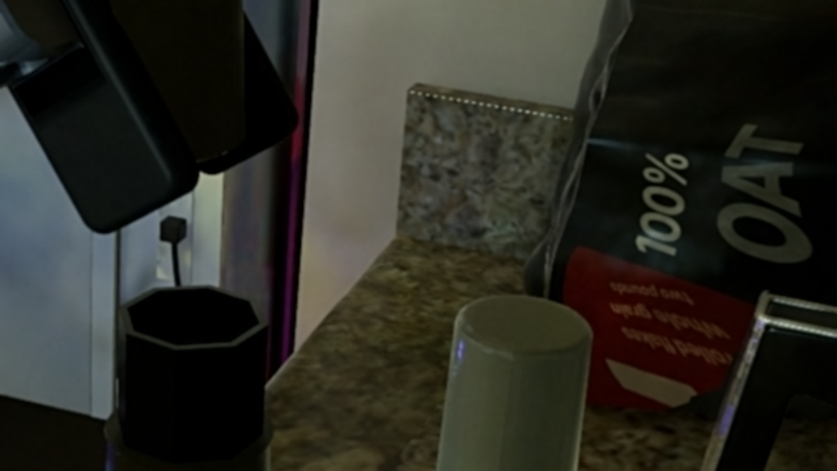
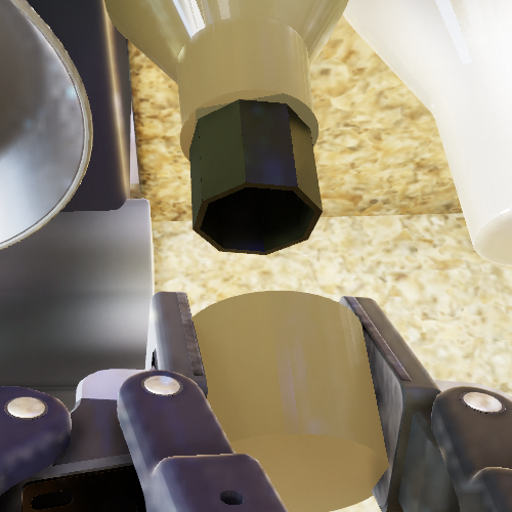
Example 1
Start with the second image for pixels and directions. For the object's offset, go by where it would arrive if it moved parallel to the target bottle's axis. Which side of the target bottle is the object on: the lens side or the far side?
the lens side
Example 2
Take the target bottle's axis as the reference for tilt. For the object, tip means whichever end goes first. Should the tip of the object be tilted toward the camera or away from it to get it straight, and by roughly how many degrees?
Toward the camera, 4°
